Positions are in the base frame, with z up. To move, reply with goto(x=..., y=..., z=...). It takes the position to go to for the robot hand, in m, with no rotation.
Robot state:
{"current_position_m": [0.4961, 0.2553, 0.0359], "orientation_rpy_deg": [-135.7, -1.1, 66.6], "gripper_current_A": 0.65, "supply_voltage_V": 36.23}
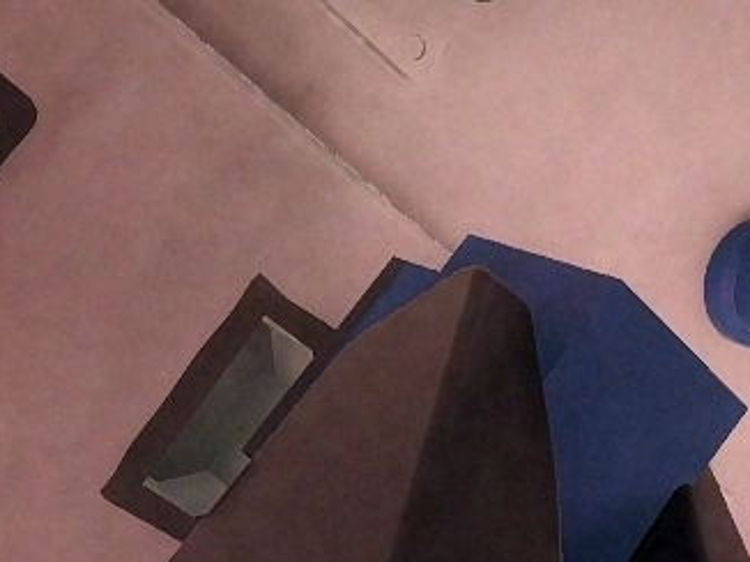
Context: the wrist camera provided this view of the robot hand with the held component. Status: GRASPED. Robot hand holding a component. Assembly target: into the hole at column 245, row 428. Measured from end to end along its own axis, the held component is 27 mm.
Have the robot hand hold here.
goto(x=0.4961, y=0.2553, z=0.0359)
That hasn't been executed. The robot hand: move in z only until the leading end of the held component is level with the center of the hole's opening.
goto(x=0.4961, y=0.2553, z=0.0028)
